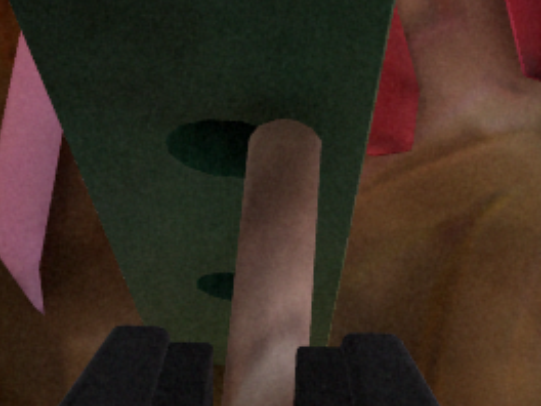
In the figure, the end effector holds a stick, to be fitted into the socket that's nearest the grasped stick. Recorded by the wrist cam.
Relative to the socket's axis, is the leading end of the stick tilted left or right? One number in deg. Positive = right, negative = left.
0
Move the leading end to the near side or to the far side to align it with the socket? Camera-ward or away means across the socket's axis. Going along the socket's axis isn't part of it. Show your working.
Leading end at [285, 140], socket at [227, 150]
Gap along the axis ≈ 2.4 mm
Pushed straight in, it lands at [287, 117]
Its miss has a component of 39.1 px to the near side
Scale that way ≈ 4.71 px/mm
Offset = 39.1 / 4.71 = 8.3 mm
So: Far side
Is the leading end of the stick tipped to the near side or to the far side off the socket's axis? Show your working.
If it were straight, the stick would be seen about 63° from end-on
It's seen about 48° from end-on
Its tail end leans 63 - 48 = 15° to the near side, so its leading end points to the far side
So: Far side
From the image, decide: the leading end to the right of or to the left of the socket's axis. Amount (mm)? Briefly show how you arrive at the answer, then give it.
Leading end at [285, 140], socket at [227, 150]
Gap along the axis ≈ 2.4 mm
Pushed straight in, it lands at [287, 117]
Its miss has a component of 55.9 px right
Scale that way ≈ 10.1 px/mm
Offset = 55.9 / 10.1 = 5.5 mm
So: 5.5 mm right
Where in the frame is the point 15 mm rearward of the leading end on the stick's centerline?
[274, 270]
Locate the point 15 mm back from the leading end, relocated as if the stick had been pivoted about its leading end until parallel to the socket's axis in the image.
[270, 290]
